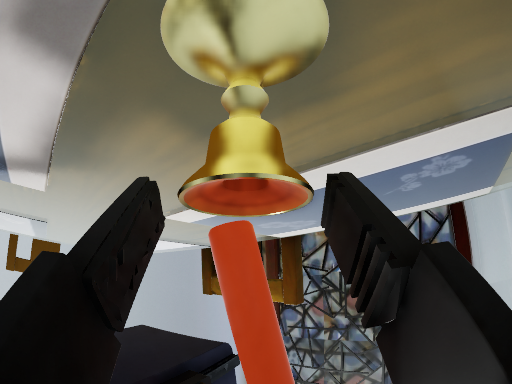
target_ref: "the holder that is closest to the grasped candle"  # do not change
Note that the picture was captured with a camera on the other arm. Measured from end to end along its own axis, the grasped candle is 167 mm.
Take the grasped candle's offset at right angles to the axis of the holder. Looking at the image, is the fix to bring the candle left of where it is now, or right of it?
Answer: The fix is to bring it right.
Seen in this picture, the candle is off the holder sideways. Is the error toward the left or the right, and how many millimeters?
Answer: Toward the left, 4.2 mm
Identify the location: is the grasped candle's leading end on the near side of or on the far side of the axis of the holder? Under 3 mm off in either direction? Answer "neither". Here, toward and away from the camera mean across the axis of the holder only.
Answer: neither
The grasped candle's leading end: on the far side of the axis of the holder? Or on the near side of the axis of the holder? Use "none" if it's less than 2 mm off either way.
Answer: none
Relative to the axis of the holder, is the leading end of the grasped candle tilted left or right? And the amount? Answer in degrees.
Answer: 12.7° left
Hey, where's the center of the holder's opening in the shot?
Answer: (245, 202)
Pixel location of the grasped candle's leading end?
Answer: (229, 226)
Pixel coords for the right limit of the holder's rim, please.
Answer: (304, 201)
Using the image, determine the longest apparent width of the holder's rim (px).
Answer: 120
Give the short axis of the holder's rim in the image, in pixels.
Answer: 35
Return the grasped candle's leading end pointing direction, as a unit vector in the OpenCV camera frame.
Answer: [-0.25, -0.92, 0.31]
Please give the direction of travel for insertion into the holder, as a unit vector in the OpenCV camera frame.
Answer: [-0.03, -0.95, 0.32]
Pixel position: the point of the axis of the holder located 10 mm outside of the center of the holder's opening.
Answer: (246, 240)
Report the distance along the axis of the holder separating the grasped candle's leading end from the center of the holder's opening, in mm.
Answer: 6.4
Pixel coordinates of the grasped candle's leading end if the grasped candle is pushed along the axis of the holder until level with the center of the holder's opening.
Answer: (229, 202)
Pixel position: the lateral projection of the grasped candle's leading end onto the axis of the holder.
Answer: (246, 226)
